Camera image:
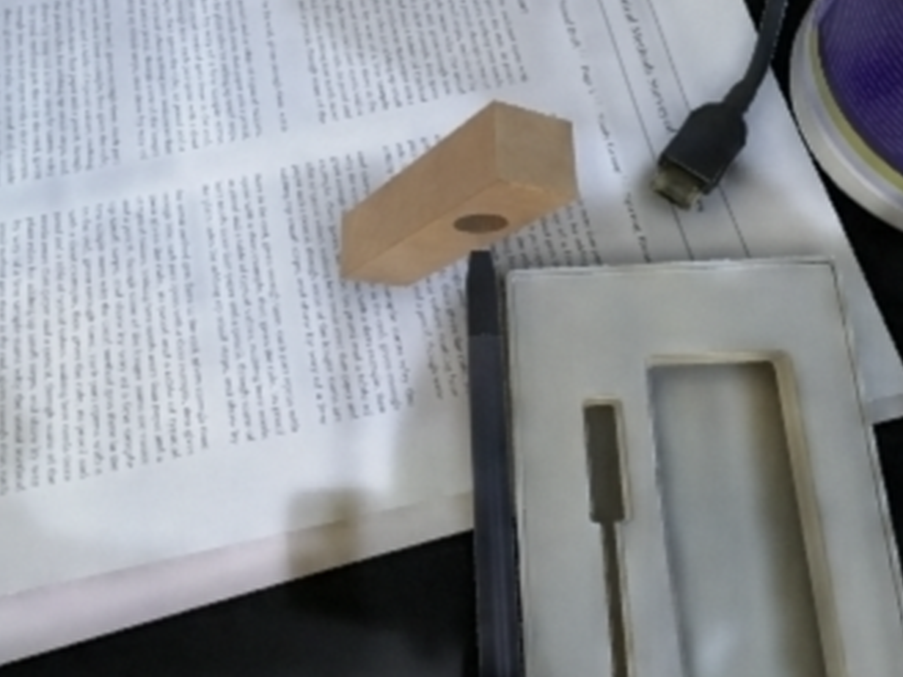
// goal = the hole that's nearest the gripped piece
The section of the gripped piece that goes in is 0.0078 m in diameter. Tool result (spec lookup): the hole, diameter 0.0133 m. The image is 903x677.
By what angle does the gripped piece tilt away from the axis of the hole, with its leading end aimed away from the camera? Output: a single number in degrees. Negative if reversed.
0

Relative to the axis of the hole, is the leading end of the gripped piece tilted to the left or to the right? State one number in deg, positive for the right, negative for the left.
-1

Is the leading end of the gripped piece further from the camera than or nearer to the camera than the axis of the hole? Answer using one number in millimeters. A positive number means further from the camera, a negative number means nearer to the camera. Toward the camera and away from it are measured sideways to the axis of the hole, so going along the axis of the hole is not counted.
+2.0
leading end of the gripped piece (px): (479, 248)
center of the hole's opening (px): (480, 223)
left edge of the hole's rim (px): (452, 224)
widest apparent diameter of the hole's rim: 56 px
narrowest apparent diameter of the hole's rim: 19 px
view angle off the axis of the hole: 70°
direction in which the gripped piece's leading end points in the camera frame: [-0.04, -0.93, 0.37]

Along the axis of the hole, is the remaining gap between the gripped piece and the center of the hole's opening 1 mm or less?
no
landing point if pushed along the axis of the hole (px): (479, 226)
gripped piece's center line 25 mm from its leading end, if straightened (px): (483, 353)
